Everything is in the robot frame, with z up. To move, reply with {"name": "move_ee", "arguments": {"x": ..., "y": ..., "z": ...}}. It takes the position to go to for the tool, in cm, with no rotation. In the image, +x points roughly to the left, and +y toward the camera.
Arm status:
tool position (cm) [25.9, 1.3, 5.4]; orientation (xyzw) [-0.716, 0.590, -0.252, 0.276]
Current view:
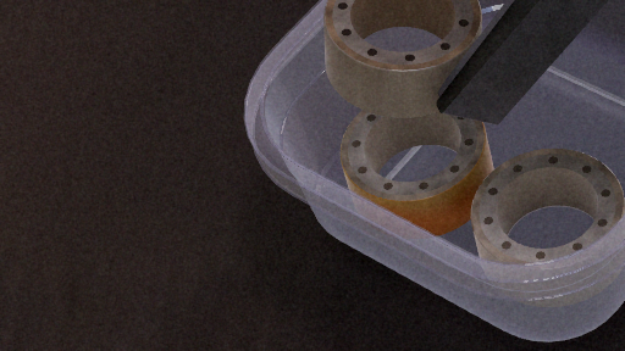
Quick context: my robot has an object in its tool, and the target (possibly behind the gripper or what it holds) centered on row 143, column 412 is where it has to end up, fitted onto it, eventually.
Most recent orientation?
[-0.716, 0.590, -0.252, 0.276]
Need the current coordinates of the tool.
[25.9, 1.3, 5.4]
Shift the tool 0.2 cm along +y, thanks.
{"name": "move_ee", "arguments": {"x": 25.9, "y": 1.5, "z": 5.4}}
